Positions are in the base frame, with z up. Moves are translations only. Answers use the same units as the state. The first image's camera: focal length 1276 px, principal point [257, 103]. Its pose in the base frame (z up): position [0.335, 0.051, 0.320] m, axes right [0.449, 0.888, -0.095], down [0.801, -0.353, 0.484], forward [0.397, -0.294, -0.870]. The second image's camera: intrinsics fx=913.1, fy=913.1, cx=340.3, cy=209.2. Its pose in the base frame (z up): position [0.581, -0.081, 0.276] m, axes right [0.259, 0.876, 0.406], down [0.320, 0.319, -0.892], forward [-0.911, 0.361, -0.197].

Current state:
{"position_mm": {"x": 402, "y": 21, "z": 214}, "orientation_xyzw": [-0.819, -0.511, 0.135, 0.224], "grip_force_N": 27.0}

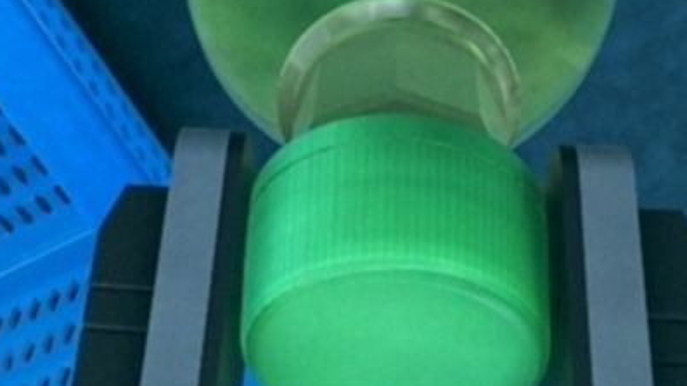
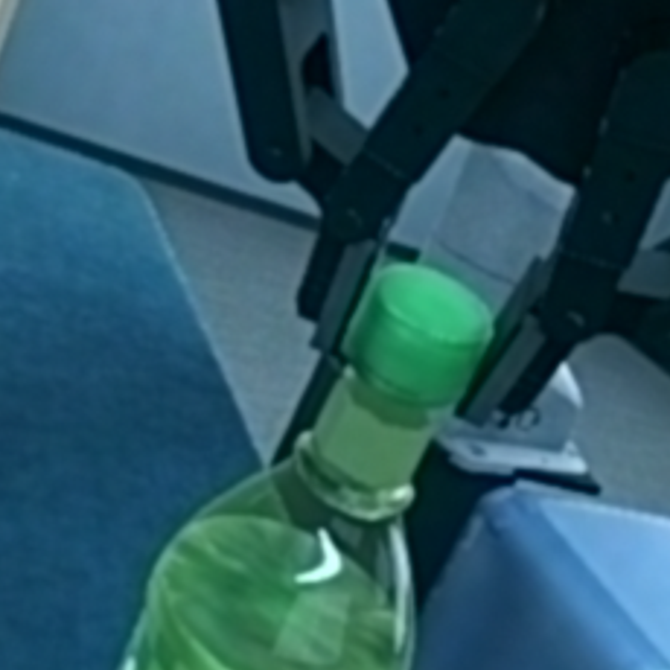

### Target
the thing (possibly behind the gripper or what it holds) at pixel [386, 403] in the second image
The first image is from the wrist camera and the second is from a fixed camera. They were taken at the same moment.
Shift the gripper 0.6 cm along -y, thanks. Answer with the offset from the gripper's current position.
{"x": 0, "y": -6, "z": 0}

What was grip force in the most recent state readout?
27.0 N
